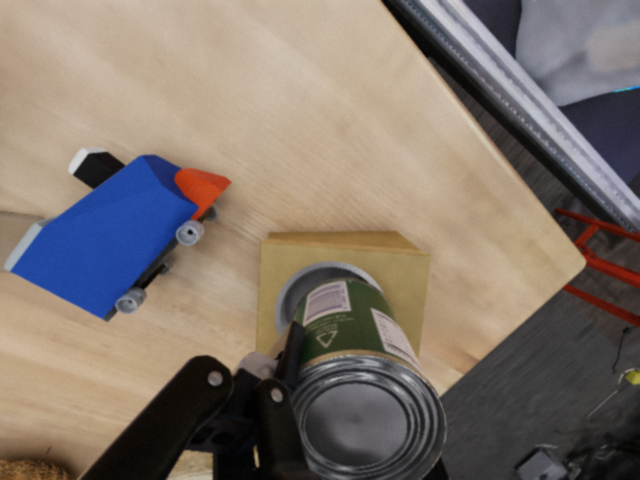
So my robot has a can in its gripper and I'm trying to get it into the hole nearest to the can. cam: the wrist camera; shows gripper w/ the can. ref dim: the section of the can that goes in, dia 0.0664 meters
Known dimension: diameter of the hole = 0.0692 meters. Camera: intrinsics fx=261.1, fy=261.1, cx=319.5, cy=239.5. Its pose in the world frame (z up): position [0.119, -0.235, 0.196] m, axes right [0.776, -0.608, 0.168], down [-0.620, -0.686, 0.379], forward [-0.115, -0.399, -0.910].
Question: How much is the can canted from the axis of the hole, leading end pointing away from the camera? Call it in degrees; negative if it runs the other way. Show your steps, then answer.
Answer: Leading end at (343, 325)
50 mm back along its center line: (350, 382)
If it were straight, that would be at (347, 372)
The difference has a component of 10.8 px further from the camera
At about 2.01 px/mm, that's 10.8 / 2.01 = 5.4 mm
Its back end leans asin(5.4 / 50) = 6° that way, so its leading end points nearer to the camera
=> -6
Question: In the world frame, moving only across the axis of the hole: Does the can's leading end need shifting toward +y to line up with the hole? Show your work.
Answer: Move to the right ≈ -8.3 mm, along [0.79, -0.57, 0.22]
Move further from the camera ≈ -3.2 mm, along [-0.61, -0.74, 0.28]
y: -8.3 × -0.57 + -3.2 × -0.74 = 7.1 mm
=> Yes
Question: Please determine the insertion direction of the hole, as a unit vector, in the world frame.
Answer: [0.00, -0.35, -0.94]
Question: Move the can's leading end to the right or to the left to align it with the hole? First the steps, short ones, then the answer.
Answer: Leading end at (343, 325), hole at (331, 317)
Gap along the axis ≈ 4.6 mm
Pushed straight in, it lands at (343, 322)
Its miss has a component of 12.4 px to the right
Scale that way ≈ 1.49 px/mm
Offset = 12.4 / 1.49 = 8.3 mm
=> Left
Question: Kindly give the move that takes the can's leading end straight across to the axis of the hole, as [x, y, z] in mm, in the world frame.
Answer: [-4.6, 7.1, -2.7]
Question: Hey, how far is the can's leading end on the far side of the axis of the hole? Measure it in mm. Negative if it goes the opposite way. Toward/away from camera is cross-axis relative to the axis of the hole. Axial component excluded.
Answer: 3.2
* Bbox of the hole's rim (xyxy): [280, 267, 382, 365]
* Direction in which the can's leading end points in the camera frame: [0.03, -0.22, 0.98]
